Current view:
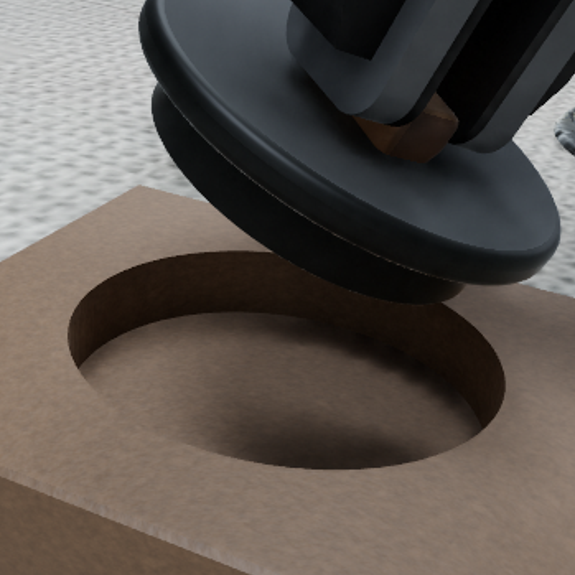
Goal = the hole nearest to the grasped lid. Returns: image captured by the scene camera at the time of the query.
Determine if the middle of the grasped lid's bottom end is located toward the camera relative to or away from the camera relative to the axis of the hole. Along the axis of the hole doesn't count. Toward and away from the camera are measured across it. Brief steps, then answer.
Bottom at (315, 178), hole at (286, 339)
Gap along the axis ≈ 23.1 mm
Pushed straight in, it lands at (292, 331)
Its miss has a component of 9.0 px away from the camera
Scale that way ≈ 3.31 px/mm
Offset = 9.0 / 3.31 = 2.7 mm
Answer: away
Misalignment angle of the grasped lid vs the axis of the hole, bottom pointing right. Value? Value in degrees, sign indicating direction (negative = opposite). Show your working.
Bottom at (315, 178)
10 mm back along its center line: (355, 116)
If it were straight, that would be at (326, 103)
The difference has a component of 30.8 px right
At about 7.92 px/mm, that's 30.8 / 7.92 = 3.9 mm
Its top leans asin(3.9 / 10) = 23° that way, so its bottom points left
Answer: -23
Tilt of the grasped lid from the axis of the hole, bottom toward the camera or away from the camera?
away
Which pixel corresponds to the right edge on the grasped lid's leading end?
(468, 262)
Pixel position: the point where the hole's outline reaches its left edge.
(75, 308)
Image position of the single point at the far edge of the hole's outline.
(299, 255)
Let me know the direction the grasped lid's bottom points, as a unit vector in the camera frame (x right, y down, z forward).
[-0.46, 0.70, 0.54]
